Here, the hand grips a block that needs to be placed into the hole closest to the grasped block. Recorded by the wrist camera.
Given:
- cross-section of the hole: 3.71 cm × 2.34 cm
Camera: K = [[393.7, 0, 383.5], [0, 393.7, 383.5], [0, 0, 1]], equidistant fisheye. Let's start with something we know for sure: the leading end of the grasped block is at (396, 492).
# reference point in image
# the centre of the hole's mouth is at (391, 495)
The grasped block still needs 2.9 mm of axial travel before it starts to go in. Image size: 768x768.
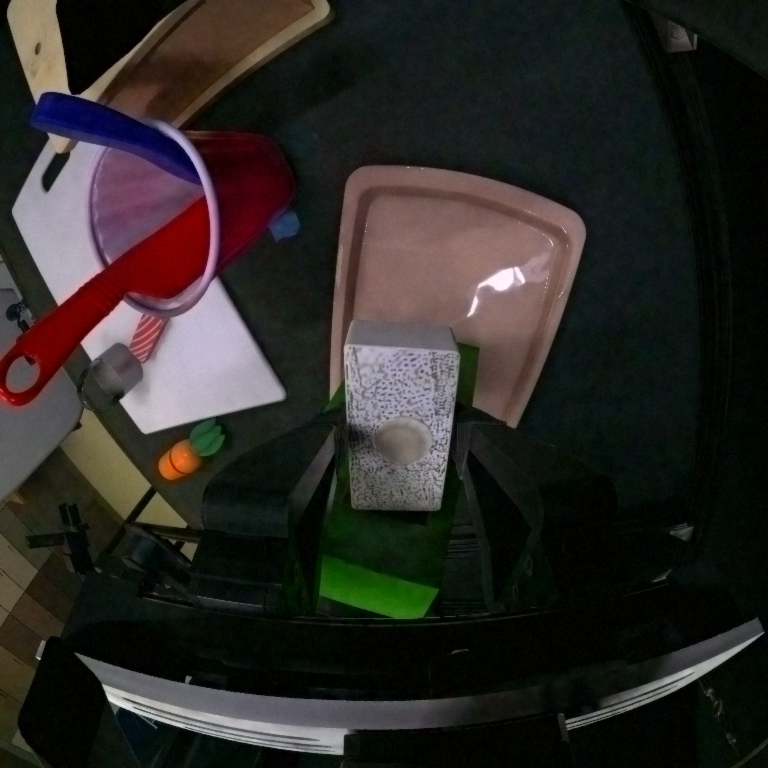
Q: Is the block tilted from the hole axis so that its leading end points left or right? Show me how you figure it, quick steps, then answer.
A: Leading end at (396, 492)
50 mm back along its center line: (399, 392)
If it were straight, that would be at (414, 403)
The difference has a component of 16.3 px left
At about 2.9 px/mm, that's 16.3 / 2.9 = 5.6 mm
Its rear end leans asin(5.6 / 50) = 6° that way, so its leading end points right
Final answer: Right

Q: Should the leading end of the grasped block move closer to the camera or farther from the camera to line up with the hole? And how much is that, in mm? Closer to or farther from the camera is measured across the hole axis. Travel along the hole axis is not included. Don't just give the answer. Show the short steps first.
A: Leading end at (396, 492), hole at (391, 495)
Gap along the axis ≈ 2.9 mm
Pushed straight in, it lands at (395, 496)
Its miss has a component of 0.4 px closer to the camera
Scale that way ≈ 1.84 px/mm
Offset = 0.4 / 1.84 = 0.2 mm
Final answer: Farther, 0.2 mm

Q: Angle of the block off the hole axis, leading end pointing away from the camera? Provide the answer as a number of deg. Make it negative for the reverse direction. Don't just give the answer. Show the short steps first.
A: If it were straight, the block would be seen about 37° from end-on
It's seen about 44° from end-on
Its rear end leans 44 - 37 = 7° farther from the camera, so its leading end points closer to the camera
Final answer: -7

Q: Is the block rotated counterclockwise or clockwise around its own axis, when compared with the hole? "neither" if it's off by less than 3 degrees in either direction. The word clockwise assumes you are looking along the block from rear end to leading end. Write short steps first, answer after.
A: Across its leading end, its midline runs from (353, 491) to (438, 492)
Matched to the hole, that would run from (355, 484) to (437, 499)
So it's rolled about 13° counterclockwise
Final answer: Counterclockwise

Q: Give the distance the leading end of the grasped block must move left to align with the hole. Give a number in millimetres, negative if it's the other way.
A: +1.8

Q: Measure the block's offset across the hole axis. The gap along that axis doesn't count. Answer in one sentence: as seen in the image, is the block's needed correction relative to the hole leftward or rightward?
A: Its needed correction is leftward.
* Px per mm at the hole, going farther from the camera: 1.8
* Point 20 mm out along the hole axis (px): (397, 465)
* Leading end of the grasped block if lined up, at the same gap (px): (392, 491)
